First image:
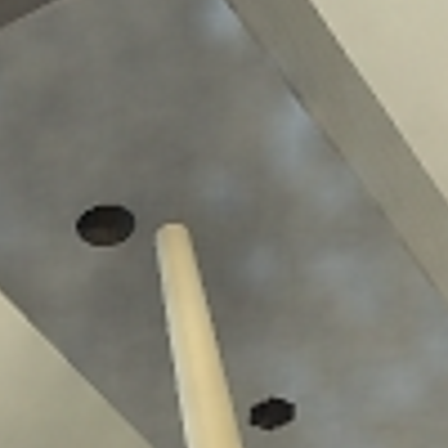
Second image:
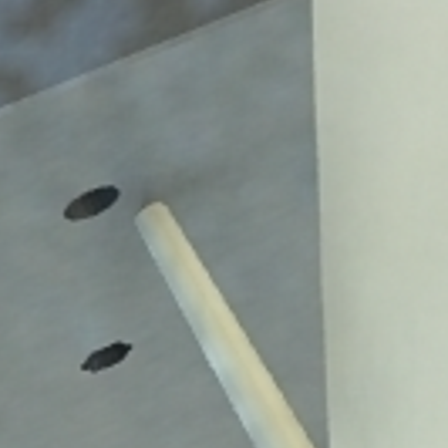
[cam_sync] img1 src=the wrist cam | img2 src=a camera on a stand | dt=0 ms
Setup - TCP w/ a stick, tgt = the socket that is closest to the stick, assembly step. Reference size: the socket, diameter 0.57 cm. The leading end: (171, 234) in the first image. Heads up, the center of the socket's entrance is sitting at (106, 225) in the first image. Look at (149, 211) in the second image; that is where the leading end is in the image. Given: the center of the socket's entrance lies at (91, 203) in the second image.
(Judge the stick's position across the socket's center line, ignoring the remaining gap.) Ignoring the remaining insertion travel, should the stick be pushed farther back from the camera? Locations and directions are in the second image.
No.
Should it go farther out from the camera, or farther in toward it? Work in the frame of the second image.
Farther in toward the camera, 4.3 mm.
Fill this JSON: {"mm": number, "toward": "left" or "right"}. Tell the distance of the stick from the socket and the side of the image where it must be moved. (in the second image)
{"mm": 4.5, "toward": "left"}
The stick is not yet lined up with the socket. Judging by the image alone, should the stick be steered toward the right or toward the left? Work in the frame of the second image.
Toward the left
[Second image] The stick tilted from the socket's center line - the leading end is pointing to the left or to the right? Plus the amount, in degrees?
4° left
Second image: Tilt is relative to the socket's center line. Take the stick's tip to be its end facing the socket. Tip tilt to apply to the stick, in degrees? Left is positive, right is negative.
-4°
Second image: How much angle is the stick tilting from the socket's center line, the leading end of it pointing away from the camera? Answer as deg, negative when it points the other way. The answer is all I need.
+5
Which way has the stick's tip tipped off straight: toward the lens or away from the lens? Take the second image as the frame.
Away from the lens, by 5°.
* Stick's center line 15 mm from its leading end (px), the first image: (192, 336)
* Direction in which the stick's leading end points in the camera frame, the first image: [-0.16, -0.61, 0.77]
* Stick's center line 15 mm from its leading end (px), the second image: (219, 334)
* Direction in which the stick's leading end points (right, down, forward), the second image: [-0.43, -0.77, 0.47]
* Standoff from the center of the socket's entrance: 1.4 mm
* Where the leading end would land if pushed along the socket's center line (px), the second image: (143, 199)
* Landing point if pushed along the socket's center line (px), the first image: (169, 224)
